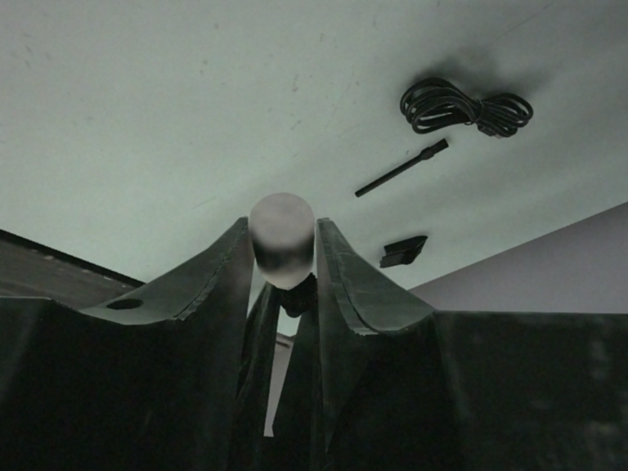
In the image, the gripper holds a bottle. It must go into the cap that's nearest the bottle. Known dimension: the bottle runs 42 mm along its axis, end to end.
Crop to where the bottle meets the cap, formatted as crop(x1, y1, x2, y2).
crop(190, 190, 330, 330)
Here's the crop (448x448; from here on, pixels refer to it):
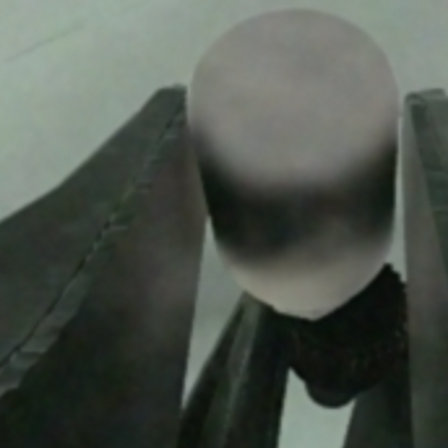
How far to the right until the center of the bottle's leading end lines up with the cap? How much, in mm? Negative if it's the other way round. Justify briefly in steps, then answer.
Leading end at [308, 273], cap at [347, 298]
Gap along the axis ≈ 3.7 mm
Pushed straight in, it lands at [306, 289]
Its miss has a component of 42.8 px to the left
Scale that way ≈ 8.23 px/mm
Offset = 42.8 / 8.23 = 5.2 mm
=> 5.2
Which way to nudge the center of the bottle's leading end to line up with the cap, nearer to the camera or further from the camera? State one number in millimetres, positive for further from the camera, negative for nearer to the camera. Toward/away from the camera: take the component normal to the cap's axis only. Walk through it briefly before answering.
Leading end at [308, 273], cap at [347, 298]
Gap along the axis ≈ 3.7 mm
Pushed straight in, it lands at [306, 289]
Its miss has a component of 3.0 px further from the camera
Scale that way ≈ 7.16 px/mm
Offset = 3.0 / 7.16 = 0.4 mm
=> -0.4
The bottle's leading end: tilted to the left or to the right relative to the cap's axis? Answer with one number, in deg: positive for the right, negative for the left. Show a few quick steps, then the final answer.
Leading end at [308, 273]
30 mm back along its center line: [298, 148]
If it were straight, that would be at [329, 122]
The difference has a component of 26.4 px to the left
At about 9.95 px/mm, that's 26.4 / 9.95 = 2.7 mm
Its tail end leans asin(2.7 / 30) = 5° that way, so its leading end points to the right
=> 5
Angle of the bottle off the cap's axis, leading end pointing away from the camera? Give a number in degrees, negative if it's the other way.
7
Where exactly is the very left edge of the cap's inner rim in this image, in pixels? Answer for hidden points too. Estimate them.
[293, 290]
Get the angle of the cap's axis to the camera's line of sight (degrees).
30
